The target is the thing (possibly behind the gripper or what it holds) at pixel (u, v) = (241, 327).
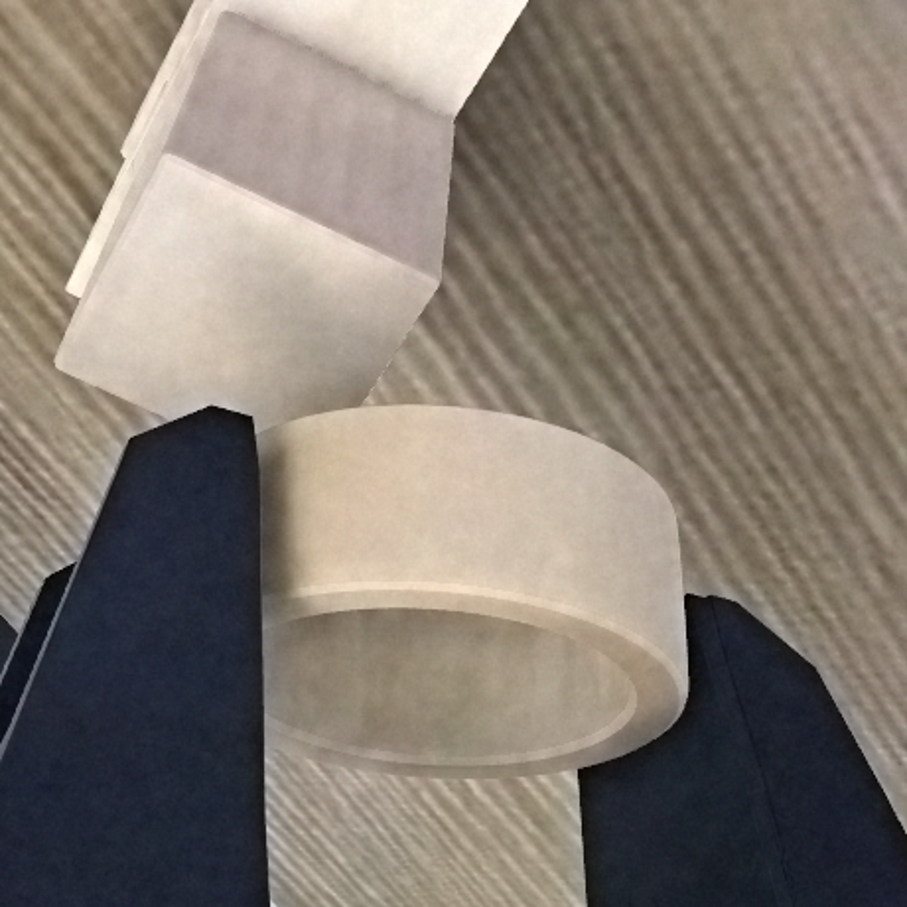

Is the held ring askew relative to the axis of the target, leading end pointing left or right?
Left

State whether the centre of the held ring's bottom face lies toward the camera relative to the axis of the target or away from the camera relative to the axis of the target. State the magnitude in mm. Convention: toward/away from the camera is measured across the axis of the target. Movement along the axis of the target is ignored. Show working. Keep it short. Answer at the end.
Leading end at (435, 524), target at (241, 327)
Gap along the axis ≈ 15.7 mm
Pushed straight on, it lands at (444, 406)
Its miss has a component of 40.9 px away from the camera
Scale that way ≈ 8.31 px/mm
Offset = 40.9 / 8.31 = 4.9 mm
Answer: Away, 4.9 mm

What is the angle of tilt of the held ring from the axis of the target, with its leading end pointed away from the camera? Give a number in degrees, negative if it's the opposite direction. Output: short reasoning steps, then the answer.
Leading end at (435, 524)
10 mm back along its center line: (430, 638)
If it were straight, that would be at (427, 613)
The difference has a component of 30.2 px away from the camera
At about 8.85 px/mm, that's 30.2 / 8.85 = 3.4 mm
Its back end leans asin(3.4 / 10) = 20° that way, so its leading end points toward the camera
Answer: -20

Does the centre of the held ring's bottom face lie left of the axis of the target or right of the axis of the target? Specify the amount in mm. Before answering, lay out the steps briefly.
Leading end at (435, 524), target at (241, 327)
Gap along the axis ≈ 15.7 mm
Pushed straight on, it lands at (444, 406)
Its miss has a component of 214.1 px right
Scale that way ≈ 10.43 px/mm
Offset = 214.1 / 10.43 = 20.5 mm
Answer: Right, 20.5 mm

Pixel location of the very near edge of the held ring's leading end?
(478, 405)

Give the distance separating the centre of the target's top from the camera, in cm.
15.1 cm
